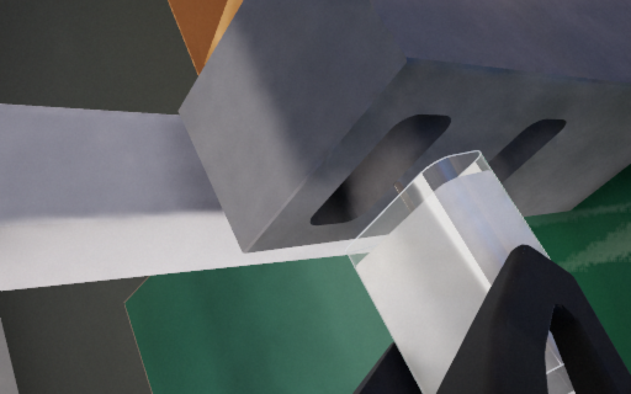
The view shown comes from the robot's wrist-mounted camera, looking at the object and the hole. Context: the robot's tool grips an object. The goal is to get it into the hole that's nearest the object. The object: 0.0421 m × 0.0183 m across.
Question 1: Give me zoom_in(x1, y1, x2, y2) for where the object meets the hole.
zoom_in(140, 0, 530, 390)
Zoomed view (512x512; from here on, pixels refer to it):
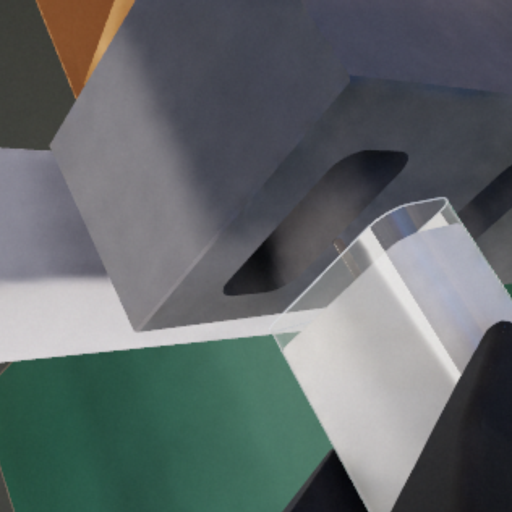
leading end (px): (336, 240)
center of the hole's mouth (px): (312, 228)
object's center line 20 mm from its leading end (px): (392, 334)
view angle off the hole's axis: 67°
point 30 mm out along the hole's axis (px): (393, 367)
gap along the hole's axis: 5.0 mm
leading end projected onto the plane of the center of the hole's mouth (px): (323, 218)
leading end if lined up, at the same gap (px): (324, 249)
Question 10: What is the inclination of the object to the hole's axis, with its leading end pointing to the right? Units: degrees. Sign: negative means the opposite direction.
0
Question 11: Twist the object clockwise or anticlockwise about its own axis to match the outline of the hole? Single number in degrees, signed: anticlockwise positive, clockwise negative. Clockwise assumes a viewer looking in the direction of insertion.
-7
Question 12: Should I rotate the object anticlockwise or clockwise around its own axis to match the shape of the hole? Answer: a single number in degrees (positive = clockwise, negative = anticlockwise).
7
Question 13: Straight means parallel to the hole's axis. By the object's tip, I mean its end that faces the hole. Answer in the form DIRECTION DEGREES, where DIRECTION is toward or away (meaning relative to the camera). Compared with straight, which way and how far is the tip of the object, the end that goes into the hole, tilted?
toward 4
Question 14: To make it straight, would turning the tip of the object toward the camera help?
No
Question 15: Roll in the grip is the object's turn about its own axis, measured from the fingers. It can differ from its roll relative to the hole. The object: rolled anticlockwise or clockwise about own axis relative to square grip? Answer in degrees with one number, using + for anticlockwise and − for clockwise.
7
